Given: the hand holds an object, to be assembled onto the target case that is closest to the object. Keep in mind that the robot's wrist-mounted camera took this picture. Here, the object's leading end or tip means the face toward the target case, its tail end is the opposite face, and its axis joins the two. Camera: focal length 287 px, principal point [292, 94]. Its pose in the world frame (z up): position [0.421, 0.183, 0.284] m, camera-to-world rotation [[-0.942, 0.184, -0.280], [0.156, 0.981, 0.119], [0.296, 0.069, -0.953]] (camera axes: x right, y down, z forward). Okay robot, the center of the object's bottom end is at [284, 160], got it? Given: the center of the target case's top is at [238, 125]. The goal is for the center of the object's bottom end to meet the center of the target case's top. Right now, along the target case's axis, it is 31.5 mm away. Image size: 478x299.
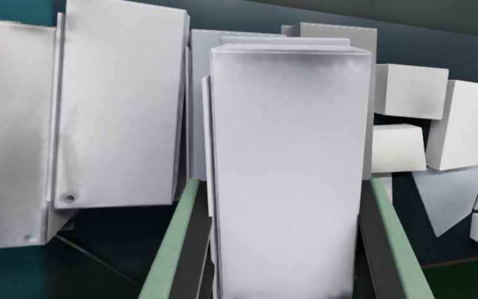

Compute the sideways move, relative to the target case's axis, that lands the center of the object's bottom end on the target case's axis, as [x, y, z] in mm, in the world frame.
[14.7, -14.2, 0.0]
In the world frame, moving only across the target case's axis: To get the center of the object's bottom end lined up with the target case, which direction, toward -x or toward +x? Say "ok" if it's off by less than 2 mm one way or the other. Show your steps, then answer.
Move to the right ≈ -16.8 mm, along [-0.99, 0.16, 0.00]
Move toward the bottom of the picture ≈ -11.6 mm, along [0.16, 0.99, 0.00]
x: -16.8 × -0.99 + -11.6 × 0.16 = 14.8 mm
Final answer: +x
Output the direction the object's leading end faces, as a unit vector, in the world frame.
[-0.27, -0.11, -0.96]
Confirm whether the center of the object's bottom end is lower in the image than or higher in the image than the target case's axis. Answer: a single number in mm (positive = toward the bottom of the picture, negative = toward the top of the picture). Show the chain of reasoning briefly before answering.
Leading end at [284, 160], target case at [238, 125]
Gap along the axis ≈ 31.5 mm
Pushed straight on, it lands at [268, 144]
Its miss has a component of 20.8 px toward the bottom of the picture
Scale that way ≈ 1.8 px/mm
Offset = 20.8 / 1.8 = 11.6 mm
Final answer: +11.6
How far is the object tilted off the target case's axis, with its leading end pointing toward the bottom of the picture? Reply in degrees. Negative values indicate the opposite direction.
-9
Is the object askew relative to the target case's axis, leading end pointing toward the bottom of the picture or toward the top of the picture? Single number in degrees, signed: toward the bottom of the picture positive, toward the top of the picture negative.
-9
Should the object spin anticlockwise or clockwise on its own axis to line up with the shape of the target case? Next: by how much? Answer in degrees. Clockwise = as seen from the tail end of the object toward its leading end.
1° clockwise
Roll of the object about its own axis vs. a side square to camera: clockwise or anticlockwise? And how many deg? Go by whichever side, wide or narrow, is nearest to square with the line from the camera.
3° clockwise
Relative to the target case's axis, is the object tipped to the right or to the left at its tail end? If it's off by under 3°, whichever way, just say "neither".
Left
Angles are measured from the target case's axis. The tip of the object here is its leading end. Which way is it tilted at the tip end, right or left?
right
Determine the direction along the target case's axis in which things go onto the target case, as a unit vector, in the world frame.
[0.00, 0.00, -1.00]
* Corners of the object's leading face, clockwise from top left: [220, 35], [350, 38], [335, 262], [228, 264]
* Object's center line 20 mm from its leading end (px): [284, 183]
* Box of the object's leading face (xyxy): [220, 35, 350, 264]
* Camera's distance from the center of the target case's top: 15.8 cm
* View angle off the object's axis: 26°
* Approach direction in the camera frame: [-0.30, -0.07, 0.95]
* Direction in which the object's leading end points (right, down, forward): [-0.05, -0.22, 0.97]
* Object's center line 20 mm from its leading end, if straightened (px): [297, 175]
